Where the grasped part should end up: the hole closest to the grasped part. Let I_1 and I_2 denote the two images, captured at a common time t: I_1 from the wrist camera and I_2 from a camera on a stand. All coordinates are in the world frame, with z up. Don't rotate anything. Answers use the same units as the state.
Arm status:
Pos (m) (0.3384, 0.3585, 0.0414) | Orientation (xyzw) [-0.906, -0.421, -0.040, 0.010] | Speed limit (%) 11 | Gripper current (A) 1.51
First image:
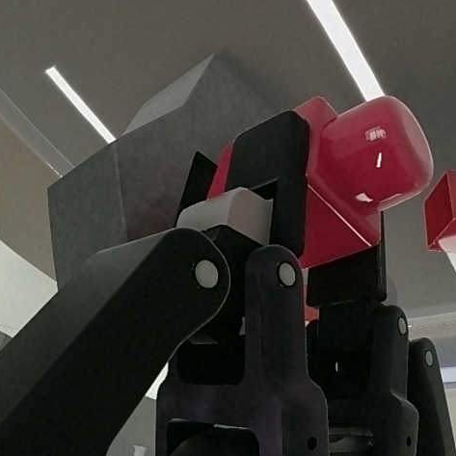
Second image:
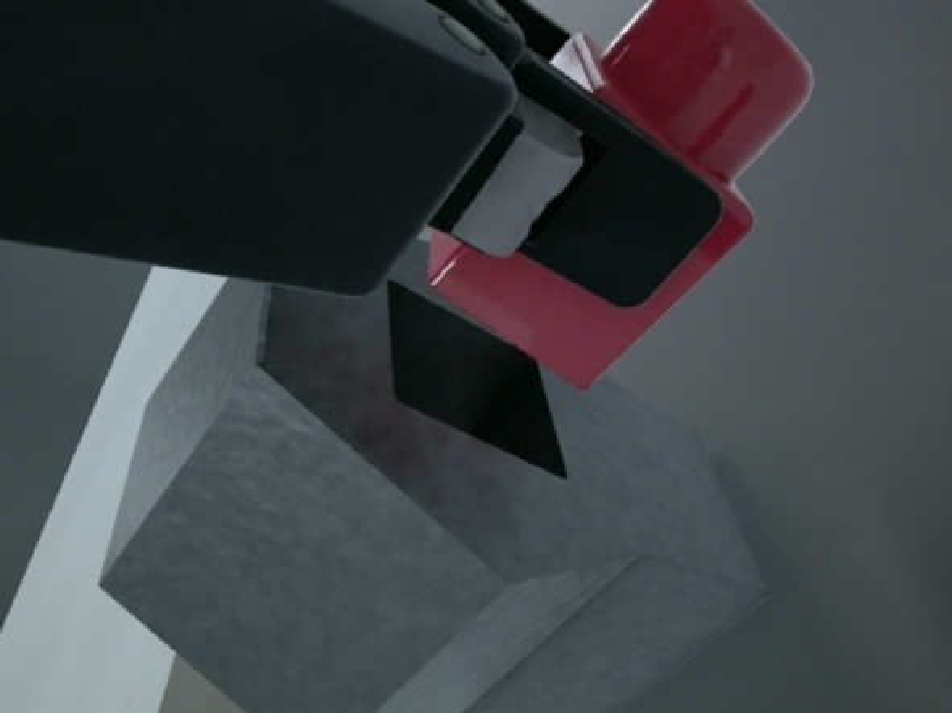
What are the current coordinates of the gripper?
(0.3384, 0.3585, 0.0414)
